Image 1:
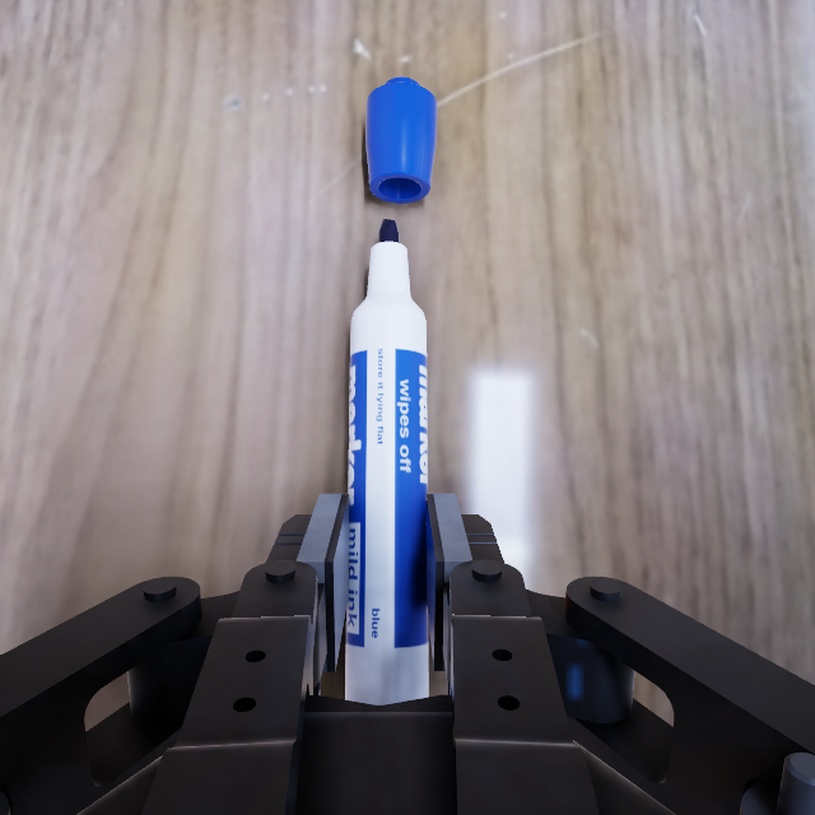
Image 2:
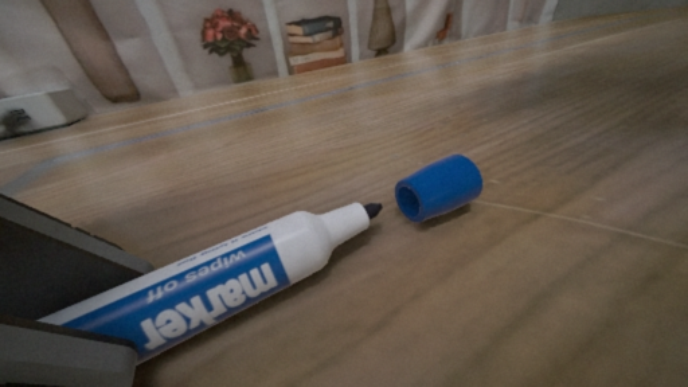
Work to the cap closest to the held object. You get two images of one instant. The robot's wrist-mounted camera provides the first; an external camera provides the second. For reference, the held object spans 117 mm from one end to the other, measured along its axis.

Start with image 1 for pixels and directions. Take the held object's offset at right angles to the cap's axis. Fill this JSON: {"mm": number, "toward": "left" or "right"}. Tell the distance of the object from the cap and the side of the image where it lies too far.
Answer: {"mm": 3.0, "toward": "left"}
